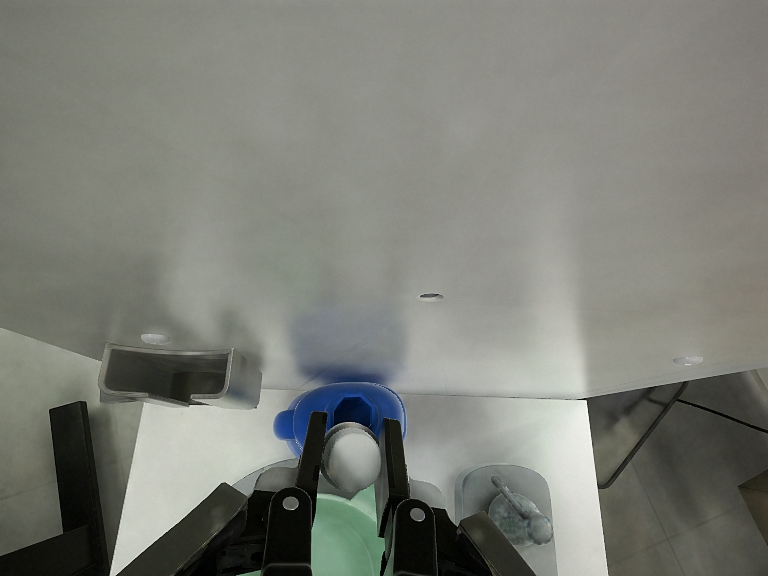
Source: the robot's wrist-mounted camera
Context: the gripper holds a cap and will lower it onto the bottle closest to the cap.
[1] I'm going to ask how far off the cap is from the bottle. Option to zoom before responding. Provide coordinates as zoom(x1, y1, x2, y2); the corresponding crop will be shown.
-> zoom(280, 326, 530, 576)
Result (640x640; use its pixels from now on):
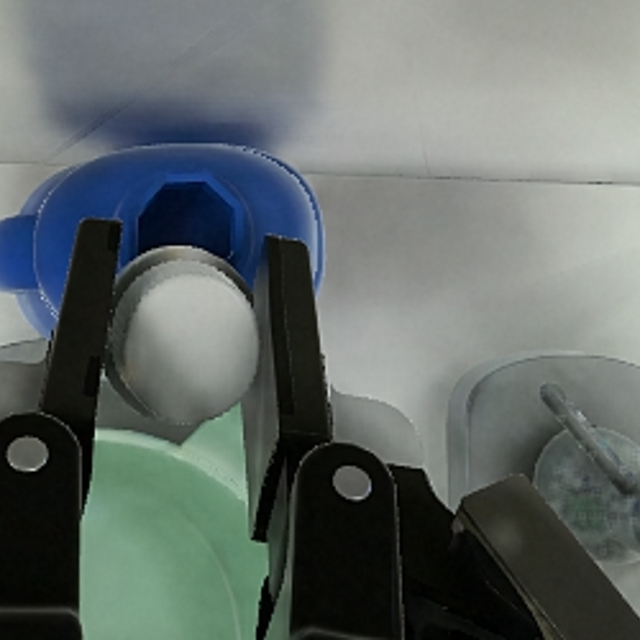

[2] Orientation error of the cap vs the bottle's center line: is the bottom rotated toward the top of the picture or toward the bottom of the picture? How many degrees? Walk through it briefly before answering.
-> Bottom at (176, 329)
20 mm back along its center line: (187, 342)
If it were straight, that would be at (179, 333)
The difference has a component of 8.8 px toward the bottom of the picture
At about 7.64 px/mm, that's 8.8 / 7.64 = 1.2 mm
Its rear end leans asin(1.2 / 20) = 3° that way, so its bottom points toward the top of the picture
So: 3° up

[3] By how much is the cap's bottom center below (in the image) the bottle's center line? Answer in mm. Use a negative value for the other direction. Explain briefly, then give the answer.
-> Bottom at (176, 329), bottle at (186, 232)
Gap along the axis ≈ 2.7 mm
Pushed straight on, it lands at (175, 329)
Its miss has a component of 96.8 px toward the bottom of the picture
Scale that way ≈ 6.54 px/mm
Offset = 96.8 / 6.54 = 14.8 mm
So: 14.8

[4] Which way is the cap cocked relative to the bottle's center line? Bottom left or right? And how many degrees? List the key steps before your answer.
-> Bottom at (176, 329)
20 mm back along its center line: (187, 342)
If it were straight, that would be at (179, 333)
The difference has a component of 8.7 px right
At about 7.16 px/mm, that's 8.7 / 7.16 = 1.2 mm
Its rear end leans asin(1.2 / 20) = 3° that way, so its bottom points left
So: 3° left

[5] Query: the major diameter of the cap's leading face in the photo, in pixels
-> 172

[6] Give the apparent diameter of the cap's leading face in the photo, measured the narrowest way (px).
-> 158

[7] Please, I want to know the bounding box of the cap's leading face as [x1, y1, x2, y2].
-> [96, 246, 254, 417]

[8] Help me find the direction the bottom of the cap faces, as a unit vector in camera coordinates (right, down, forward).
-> [-0.16, 0.27, 0.95]

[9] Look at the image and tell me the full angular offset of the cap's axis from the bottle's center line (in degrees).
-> 5
